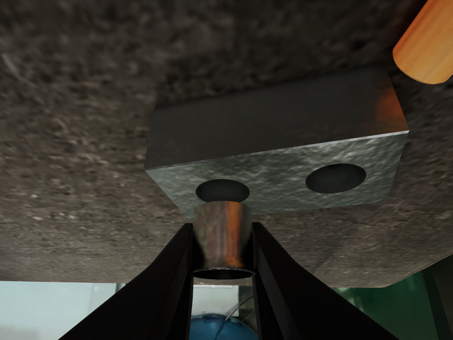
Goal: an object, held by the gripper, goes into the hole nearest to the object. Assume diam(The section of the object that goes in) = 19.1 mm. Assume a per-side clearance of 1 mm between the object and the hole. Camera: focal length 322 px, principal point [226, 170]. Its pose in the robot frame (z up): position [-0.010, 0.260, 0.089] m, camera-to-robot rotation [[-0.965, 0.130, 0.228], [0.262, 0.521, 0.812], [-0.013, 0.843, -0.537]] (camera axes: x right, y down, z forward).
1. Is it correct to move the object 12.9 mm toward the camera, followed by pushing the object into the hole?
Not yet. That move goes the wrong way. Swing the object's tail end 6° toward the camera, pivoting on its leading end. Shift the object 12.9 mm away from the camera. Then slide it straight in.
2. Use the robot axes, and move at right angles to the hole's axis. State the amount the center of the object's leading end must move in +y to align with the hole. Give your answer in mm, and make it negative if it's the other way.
+12.3
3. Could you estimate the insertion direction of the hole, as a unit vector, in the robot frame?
[0.00, 0.00, -1.00]
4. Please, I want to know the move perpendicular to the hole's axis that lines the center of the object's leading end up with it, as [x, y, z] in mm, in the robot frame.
[3.8, 12.3, 0.0]
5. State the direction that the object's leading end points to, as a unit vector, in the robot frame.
[-0.01, -0.10, -1.00]
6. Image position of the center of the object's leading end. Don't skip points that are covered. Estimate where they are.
[222, 211]
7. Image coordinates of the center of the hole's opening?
[222, 193]
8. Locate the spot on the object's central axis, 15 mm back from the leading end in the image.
[222, 256]
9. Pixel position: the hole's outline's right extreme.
[249, 193]
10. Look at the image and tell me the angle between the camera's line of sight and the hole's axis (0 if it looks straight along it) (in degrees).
62
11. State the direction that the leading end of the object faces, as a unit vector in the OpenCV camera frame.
[0.00, -0.89, 0.45]
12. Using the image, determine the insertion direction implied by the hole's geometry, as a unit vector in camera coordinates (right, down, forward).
[0.01, -0.84, 0.54]
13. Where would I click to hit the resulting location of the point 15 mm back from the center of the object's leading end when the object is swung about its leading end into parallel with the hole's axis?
[221, 255]
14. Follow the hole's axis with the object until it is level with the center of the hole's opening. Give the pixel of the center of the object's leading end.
[223, 175]
